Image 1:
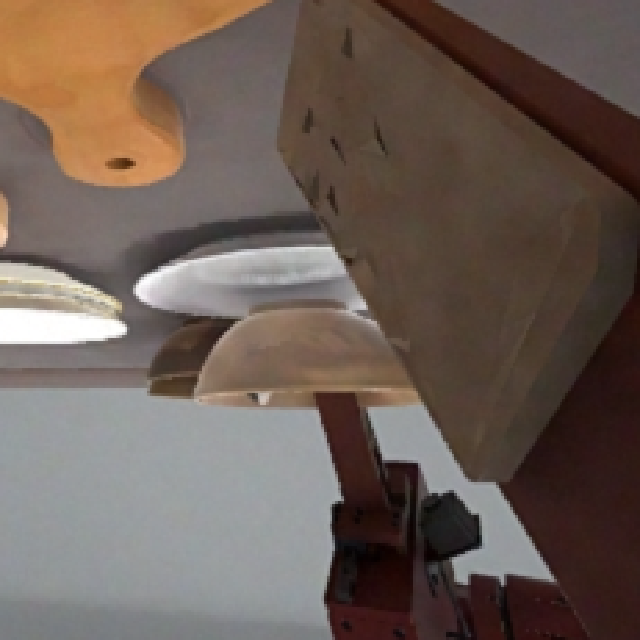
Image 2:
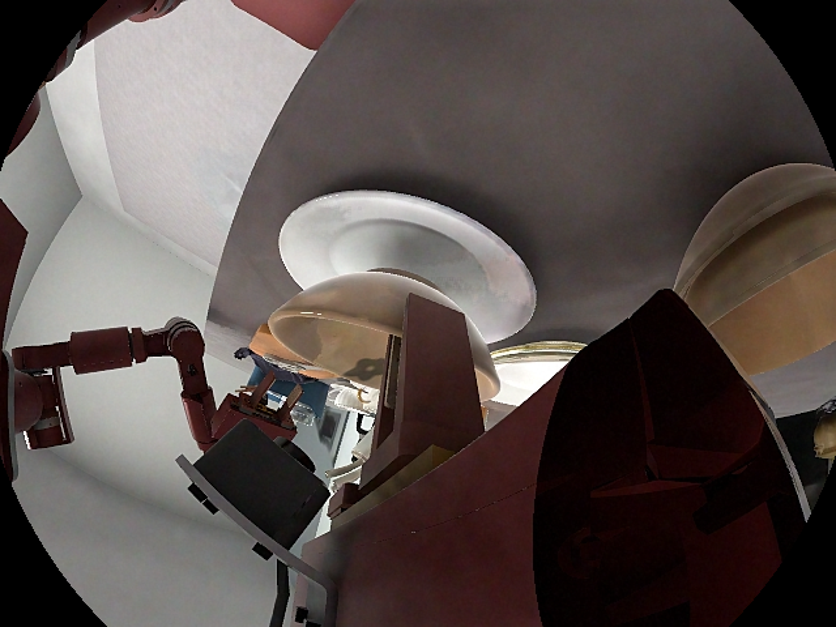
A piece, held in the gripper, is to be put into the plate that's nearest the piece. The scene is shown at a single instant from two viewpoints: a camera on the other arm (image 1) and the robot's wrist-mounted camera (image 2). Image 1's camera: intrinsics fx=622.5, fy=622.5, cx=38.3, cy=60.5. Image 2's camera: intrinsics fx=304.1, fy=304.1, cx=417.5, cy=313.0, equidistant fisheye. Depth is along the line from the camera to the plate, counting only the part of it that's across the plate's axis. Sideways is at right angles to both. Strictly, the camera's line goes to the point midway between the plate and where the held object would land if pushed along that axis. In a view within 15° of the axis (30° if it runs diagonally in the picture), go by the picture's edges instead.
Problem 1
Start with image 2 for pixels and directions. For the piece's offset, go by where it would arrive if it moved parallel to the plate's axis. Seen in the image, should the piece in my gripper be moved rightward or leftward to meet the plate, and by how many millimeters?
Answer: Leftward, 1.6 mm

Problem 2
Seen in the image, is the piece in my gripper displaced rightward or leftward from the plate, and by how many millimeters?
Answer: Rightward, 1.6 mm

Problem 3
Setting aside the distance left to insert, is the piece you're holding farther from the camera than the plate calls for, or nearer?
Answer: Nearer

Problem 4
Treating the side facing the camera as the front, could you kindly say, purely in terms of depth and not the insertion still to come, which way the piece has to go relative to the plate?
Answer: Toward the back
